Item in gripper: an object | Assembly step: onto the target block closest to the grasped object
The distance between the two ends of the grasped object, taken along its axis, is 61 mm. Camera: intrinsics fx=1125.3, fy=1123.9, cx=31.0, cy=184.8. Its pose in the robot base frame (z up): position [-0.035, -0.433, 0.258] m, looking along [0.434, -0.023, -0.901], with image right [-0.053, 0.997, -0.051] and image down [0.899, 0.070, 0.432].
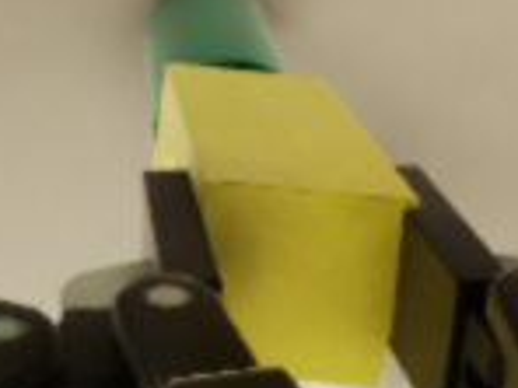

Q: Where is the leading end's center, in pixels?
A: x=233, y=144

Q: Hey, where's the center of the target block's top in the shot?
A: x=229, y=131

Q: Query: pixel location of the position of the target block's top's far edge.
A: x=247, y=196

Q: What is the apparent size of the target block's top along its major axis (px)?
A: 152 px

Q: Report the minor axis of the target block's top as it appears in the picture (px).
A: 136 px

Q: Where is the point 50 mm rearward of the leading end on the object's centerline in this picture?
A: x=280, y=256

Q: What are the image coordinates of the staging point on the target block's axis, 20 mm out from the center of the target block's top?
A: x=242, y=176

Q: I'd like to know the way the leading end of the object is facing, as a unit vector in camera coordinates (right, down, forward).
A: [0.03, -0.36, 0.93]

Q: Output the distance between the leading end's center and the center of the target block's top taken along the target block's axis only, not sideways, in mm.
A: 2.6 mm

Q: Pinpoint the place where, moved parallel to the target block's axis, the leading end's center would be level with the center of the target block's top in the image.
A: x=231, y=139

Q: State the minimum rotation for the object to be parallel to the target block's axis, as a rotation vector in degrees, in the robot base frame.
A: [1, 5, 0]

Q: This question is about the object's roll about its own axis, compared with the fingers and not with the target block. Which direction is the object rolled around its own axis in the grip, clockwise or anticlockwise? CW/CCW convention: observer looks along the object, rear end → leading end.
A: clockwise

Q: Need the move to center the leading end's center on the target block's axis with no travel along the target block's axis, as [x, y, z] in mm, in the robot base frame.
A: [-1.5, -0.6, 0.0]

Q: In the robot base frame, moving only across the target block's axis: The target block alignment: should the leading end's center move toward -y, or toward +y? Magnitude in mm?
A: -y, 0.6 mm

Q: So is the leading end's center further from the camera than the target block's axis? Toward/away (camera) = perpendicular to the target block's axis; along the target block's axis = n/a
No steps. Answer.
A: yes

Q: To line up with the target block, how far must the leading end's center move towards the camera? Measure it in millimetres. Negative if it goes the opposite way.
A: 1.6

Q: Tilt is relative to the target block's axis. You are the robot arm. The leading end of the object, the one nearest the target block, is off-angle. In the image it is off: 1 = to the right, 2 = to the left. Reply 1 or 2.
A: 2

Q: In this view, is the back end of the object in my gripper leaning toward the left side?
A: No

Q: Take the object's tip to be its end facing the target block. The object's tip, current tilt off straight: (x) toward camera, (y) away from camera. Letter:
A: y
